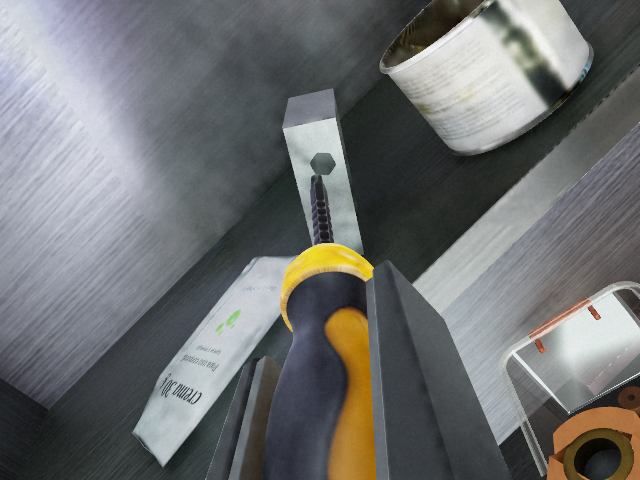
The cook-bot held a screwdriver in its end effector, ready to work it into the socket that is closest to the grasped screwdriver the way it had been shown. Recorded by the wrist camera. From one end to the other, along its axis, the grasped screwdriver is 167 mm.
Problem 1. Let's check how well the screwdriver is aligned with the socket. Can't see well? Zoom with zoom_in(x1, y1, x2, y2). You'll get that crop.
zoom_in(270, 120, 370, 220)
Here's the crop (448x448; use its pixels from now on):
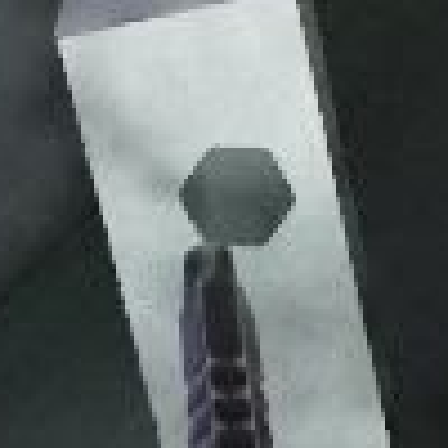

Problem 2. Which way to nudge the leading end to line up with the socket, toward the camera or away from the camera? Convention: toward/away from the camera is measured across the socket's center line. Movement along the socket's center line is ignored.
toward

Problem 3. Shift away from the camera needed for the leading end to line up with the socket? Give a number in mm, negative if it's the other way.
-2.8

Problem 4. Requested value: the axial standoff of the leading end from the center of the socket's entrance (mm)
4.7 mm

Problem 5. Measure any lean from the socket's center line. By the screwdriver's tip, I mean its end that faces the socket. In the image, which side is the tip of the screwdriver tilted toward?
Left

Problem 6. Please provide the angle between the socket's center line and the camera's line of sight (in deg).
20 degrees

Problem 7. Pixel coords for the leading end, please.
(208, 247)

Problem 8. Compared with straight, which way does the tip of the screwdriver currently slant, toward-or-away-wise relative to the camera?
Toward the camera

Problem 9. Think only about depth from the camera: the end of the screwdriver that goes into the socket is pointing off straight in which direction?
Toward the camera

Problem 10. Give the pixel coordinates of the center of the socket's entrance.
(236, 196)

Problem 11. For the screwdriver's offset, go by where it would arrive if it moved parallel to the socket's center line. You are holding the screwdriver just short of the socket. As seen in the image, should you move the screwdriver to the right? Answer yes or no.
Yes

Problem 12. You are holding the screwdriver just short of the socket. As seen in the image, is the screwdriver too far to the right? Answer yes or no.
No

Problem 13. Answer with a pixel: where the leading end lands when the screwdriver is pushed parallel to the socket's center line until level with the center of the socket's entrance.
(209, 227)

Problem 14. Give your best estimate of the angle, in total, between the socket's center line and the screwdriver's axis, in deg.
5 degrees
